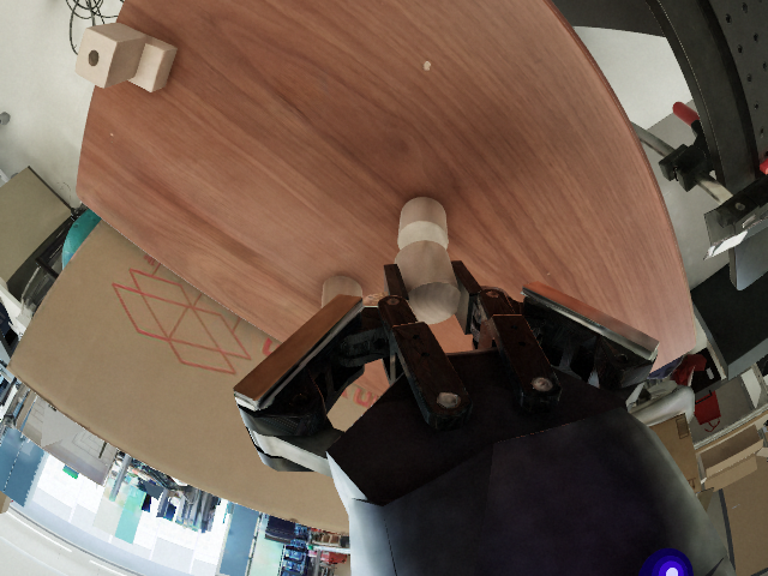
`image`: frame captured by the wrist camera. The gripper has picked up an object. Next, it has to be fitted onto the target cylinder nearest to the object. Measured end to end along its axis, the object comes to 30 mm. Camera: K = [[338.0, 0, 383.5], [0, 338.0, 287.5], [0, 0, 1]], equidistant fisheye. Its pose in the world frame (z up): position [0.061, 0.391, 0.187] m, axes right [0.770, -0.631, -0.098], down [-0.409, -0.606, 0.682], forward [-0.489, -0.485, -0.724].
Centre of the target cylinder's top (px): (422,242)
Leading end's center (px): (421,262)
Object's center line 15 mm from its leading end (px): (426,282)
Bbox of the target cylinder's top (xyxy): [397, 221, 448, 262]
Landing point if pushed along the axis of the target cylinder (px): (422,240)
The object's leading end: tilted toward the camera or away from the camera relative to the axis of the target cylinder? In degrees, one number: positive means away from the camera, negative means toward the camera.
-2
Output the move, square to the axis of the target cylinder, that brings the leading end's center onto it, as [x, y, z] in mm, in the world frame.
[-0.7, -1.8, 0.0]
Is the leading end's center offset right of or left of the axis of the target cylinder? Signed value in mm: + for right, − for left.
-1
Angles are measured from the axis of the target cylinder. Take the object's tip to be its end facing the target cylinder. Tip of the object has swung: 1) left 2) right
1
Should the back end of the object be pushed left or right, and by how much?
Left, 10°
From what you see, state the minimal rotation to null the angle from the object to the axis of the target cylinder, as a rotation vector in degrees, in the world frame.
[-7, -7, 0]
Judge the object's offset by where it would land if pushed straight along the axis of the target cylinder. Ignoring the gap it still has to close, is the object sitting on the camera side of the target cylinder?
Yes
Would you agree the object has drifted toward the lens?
Yes
